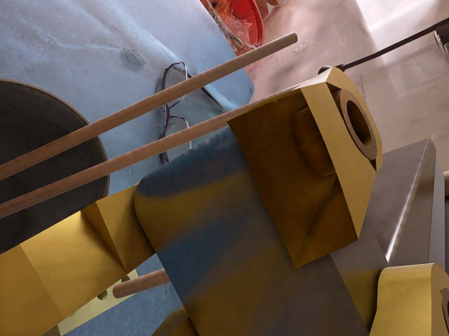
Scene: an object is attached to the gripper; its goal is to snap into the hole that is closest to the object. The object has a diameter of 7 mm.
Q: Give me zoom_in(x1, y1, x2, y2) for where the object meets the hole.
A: zoom_in(80, 230, 180, 330)
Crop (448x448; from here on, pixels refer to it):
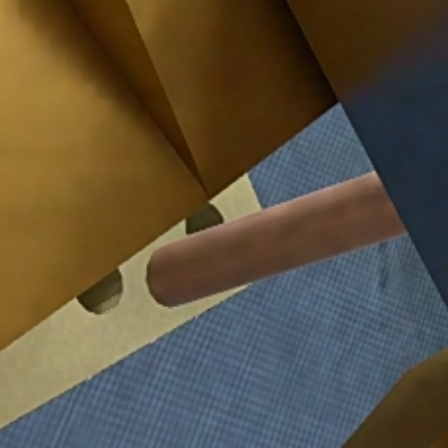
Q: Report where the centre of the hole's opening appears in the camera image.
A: (97, 281)
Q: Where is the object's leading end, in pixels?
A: (167, 275)
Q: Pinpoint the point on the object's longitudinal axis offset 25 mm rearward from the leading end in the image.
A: (325, 224)
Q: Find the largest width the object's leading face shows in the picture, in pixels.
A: 65 px
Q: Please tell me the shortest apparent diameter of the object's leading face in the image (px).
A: 50 px
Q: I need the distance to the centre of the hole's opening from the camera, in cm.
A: 17.7 cm
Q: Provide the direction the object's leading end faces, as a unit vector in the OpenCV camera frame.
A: [-0.82, 0.40, 0.42]
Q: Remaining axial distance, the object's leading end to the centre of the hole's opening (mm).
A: 9.9 mm
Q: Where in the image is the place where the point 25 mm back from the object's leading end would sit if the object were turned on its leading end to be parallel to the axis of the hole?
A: (339, 185)
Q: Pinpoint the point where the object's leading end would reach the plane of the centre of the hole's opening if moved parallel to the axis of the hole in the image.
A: (103, 309)
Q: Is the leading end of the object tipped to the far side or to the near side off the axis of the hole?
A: far side
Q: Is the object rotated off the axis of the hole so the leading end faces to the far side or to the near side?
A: far side
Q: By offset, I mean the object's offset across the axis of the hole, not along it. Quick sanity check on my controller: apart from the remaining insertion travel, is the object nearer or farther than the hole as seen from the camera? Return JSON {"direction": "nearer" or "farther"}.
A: {"direction": "nearer"}
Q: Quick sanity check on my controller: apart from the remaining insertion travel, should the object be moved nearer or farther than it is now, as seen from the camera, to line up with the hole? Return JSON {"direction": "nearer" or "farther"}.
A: {"direction": "farther"}
